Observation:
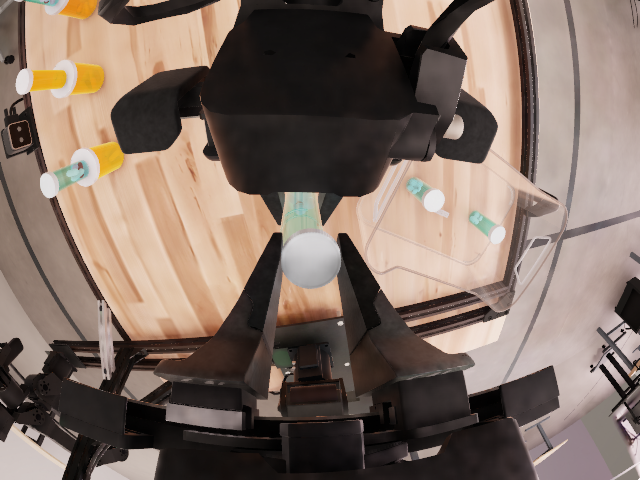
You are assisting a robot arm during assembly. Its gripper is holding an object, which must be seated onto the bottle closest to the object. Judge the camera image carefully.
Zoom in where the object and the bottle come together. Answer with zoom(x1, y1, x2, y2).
zoom(260, 180, 370, 290)
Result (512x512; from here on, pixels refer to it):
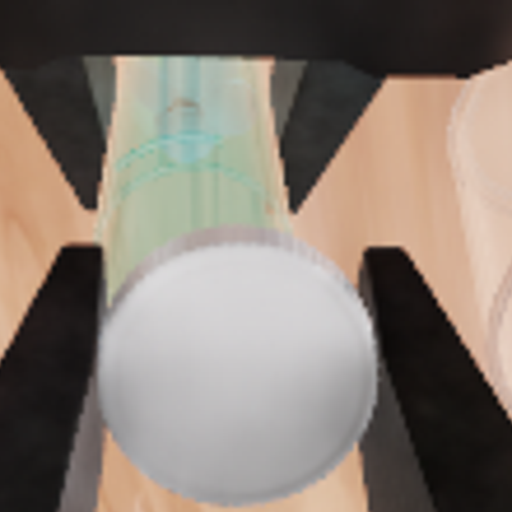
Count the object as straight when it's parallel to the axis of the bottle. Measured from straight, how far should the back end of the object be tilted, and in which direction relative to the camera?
10°, away from the camera
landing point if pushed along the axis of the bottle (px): (227, 254)
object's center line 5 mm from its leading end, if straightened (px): (238, 383)
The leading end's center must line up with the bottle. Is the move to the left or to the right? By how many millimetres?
left, 4 mm
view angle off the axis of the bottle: 26°
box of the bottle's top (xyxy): [92, 164, 295, 346]
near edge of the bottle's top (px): (187, 162)
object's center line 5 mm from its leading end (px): (237, 374)
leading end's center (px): (235, 356)
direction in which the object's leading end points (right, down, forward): [-0.06, -0.29, 0.96]
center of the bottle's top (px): (193, 258)
